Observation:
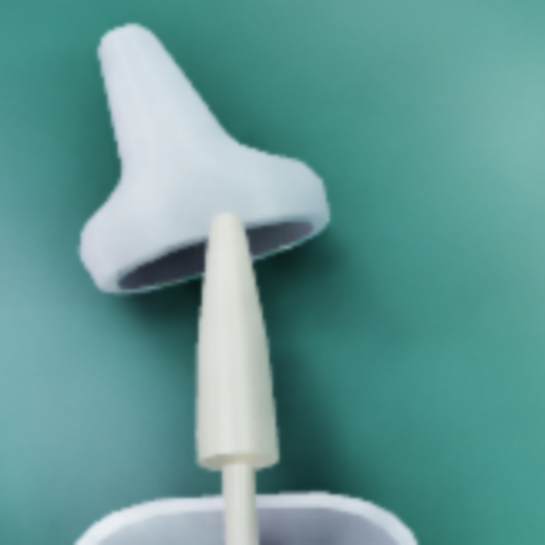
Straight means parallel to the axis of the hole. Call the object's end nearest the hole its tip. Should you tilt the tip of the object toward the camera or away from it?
toward
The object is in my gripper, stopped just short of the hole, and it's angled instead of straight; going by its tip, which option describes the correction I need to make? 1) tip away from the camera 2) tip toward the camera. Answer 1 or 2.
2
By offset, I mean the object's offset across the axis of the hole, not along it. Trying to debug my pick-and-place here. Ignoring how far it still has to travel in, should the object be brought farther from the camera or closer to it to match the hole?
Farther
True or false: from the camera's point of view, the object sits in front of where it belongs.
True
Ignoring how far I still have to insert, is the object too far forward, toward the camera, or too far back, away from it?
It's too far forward.
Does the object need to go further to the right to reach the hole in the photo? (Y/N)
N
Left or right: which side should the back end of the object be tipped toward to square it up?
Right
